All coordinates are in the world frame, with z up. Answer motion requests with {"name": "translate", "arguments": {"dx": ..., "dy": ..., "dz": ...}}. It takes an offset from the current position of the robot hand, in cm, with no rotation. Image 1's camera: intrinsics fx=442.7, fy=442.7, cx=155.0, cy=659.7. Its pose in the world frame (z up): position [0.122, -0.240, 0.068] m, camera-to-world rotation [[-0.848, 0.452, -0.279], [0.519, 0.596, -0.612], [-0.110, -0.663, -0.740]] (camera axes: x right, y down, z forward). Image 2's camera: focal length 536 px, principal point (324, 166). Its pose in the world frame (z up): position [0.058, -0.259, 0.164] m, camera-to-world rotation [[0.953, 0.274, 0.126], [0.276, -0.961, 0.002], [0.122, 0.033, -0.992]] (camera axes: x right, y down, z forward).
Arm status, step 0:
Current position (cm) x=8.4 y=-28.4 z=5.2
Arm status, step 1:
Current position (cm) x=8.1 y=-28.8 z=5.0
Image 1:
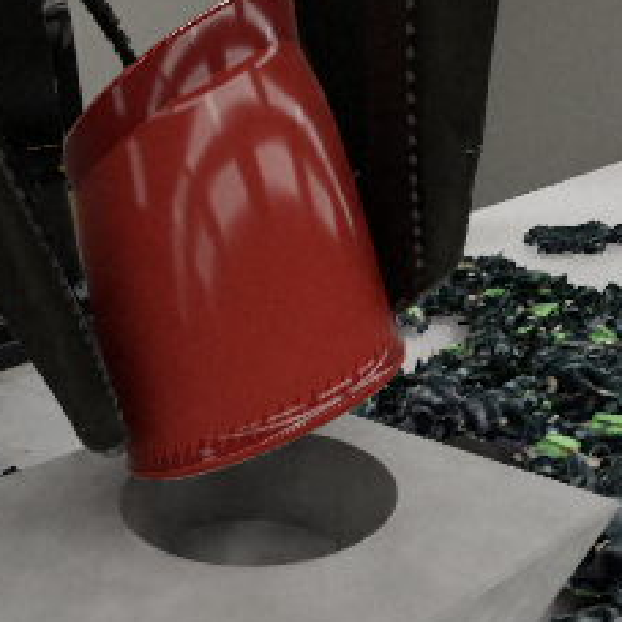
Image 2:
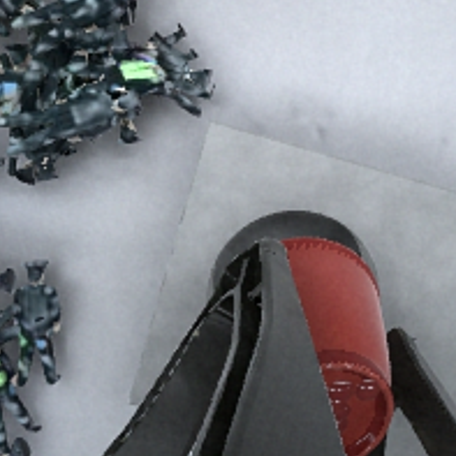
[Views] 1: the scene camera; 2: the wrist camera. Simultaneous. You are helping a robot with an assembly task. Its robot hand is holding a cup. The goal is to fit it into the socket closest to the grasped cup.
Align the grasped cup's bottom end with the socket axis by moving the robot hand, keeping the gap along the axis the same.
{"name": "translate", "arguments": {"dx": 0.0, "dy": 0.1, "dz": 0.0}}

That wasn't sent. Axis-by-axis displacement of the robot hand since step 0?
x=-0.3 y=-0.4 z=-0.2
